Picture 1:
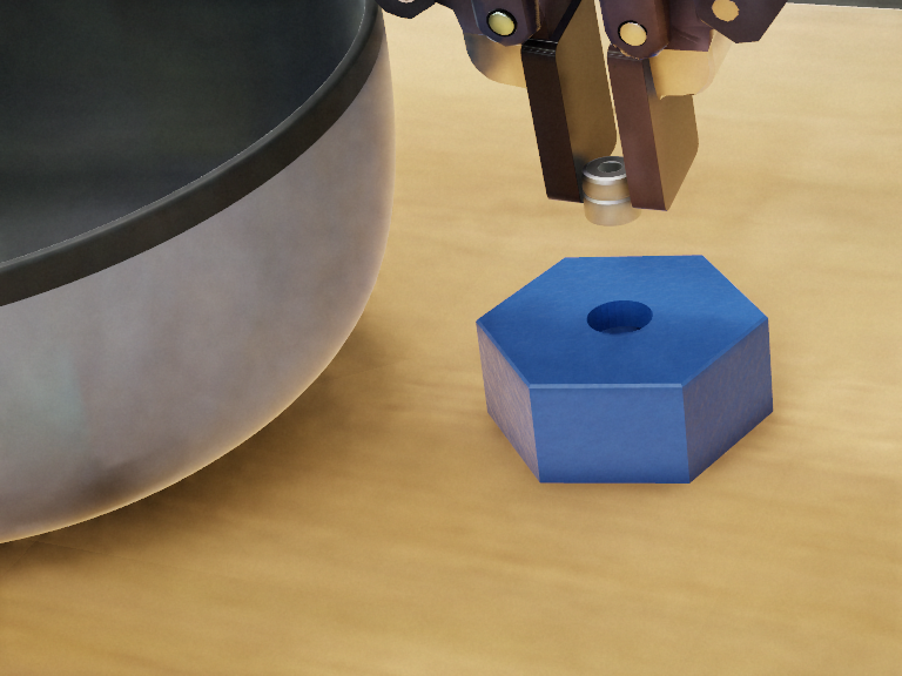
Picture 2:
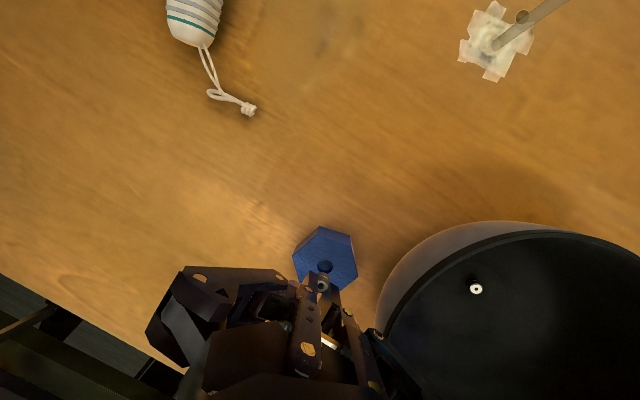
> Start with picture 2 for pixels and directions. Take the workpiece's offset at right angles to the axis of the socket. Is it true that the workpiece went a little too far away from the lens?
No
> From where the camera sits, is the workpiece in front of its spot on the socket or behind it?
in front
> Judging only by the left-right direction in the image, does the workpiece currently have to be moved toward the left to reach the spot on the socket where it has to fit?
No
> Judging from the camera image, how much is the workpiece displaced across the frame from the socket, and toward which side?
0.7 mm toward the left
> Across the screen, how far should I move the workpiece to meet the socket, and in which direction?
0.7 mm to the right
